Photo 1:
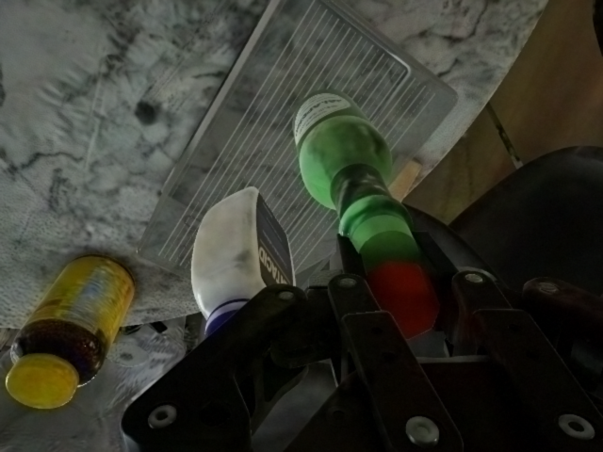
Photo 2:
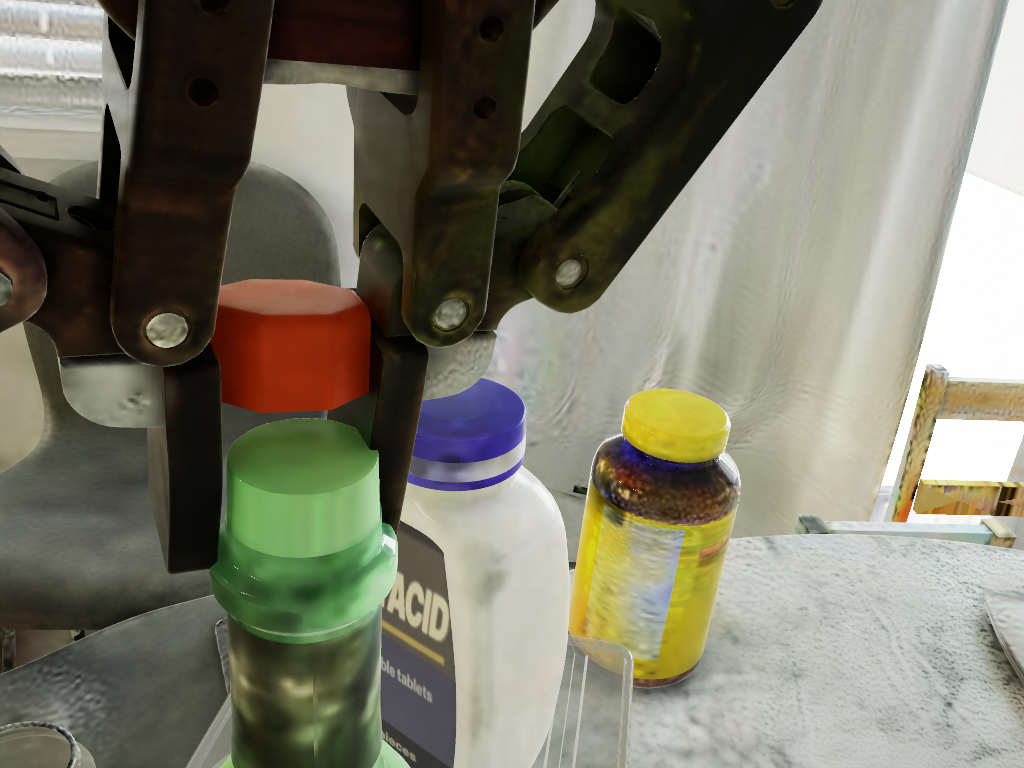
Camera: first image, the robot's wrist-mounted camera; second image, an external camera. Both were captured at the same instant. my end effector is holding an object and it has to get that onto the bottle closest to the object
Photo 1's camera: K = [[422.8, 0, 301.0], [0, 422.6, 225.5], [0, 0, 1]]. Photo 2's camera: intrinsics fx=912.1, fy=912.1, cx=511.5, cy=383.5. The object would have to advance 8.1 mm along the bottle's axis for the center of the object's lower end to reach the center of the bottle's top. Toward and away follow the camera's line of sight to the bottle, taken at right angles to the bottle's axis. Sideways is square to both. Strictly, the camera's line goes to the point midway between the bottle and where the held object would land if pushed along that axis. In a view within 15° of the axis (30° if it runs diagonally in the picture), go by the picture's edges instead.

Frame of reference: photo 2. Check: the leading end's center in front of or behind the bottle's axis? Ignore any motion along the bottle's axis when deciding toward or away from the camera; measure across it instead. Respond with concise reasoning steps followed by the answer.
Photo 2: leading end at [284, 384], bottle at [303, 453]
Photo 1: leading end at [394, 287], bottle at [388, 257]
Let g be the gap along the axis, d the offset away from photo 2's camera, and s the offset to the right in photo 2
s ≈ -2.5 mm
In photo 2 it looks 10.4 mm out along the axis: 0.85 g + 0.52 d + 0.01 s = 10.4
In photo 1 it looks -2.2 mm across the axis (right is positive): -0.62 d - 0.78 s = -2.2
Solving: g = 8.2 mm, d = 6.7 mm
So: Behind

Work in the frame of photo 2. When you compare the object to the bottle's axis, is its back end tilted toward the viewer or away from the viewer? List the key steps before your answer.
If it were straight, the object would be seen about 63° from end-on
It's seen about 71° from end-on
Its back end leans 71 - 63 = 8° away from the viewer, so its leading end points toward the viewer
So: Away
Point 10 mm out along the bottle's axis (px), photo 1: [395, 274]
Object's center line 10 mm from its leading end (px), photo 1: [400, 309]
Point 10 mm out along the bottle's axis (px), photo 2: [302, 393]
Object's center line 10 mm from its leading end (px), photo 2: [285, 319]
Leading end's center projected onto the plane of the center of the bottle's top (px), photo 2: [286, 431]
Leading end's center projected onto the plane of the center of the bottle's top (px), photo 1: [388, 273]
